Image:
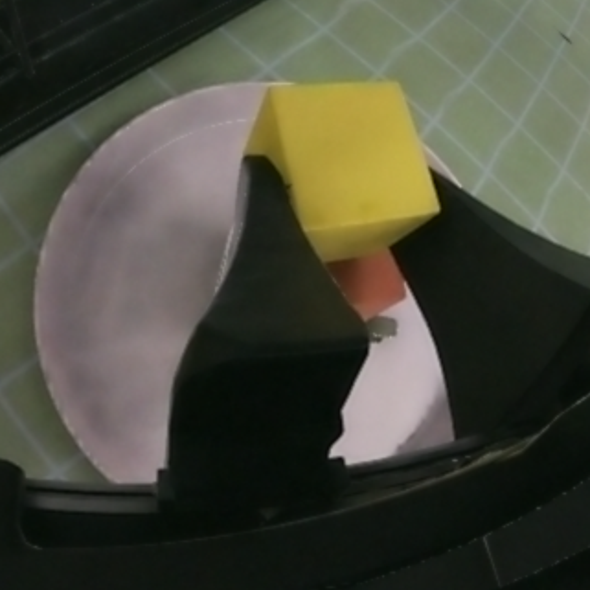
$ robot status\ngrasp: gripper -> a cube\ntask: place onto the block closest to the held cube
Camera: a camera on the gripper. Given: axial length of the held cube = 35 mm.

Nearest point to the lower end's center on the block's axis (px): (349, 237)
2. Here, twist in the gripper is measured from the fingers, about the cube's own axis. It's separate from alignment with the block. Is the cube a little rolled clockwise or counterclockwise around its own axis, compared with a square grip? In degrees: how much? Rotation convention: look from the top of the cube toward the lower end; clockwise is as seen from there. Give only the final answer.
6 degrees counterclockwise
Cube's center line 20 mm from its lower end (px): (335, 173)
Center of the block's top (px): (343, 243)
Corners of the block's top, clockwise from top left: (276, 188), (387, 185), (409, 298), (289, 309)
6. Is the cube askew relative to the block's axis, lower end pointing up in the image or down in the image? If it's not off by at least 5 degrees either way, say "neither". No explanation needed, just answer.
neither
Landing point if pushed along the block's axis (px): (306, 209)
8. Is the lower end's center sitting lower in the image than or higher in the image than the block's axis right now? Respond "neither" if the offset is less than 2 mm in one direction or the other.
Higher
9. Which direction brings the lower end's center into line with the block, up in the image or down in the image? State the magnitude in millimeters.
10.4 mm down
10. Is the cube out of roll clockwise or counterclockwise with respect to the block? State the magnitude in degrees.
5 degrees counterclockwise
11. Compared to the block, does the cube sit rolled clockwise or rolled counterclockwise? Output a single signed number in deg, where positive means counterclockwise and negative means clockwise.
5
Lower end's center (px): (311, 203)
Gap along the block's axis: 4.6 mm
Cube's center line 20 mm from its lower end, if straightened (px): (333, 169)
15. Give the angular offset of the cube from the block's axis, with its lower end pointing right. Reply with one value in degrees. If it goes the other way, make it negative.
-1
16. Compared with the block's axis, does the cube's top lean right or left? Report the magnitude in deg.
1 degree right
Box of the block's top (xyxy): [276, 185, 409, 309]
